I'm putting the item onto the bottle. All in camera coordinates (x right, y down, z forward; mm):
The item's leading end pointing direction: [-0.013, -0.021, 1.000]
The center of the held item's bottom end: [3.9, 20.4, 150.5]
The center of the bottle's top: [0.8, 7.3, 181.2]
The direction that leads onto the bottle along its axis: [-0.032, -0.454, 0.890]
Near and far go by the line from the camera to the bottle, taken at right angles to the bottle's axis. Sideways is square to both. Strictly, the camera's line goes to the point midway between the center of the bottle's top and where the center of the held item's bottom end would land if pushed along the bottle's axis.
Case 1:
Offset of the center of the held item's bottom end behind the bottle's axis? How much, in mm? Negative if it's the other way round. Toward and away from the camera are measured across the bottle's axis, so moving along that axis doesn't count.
-2.1

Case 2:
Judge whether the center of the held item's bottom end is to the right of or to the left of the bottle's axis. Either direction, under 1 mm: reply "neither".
right

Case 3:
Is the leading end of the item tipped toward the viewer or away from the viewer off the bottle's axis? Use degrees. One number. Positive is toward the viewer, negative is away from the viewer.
-26
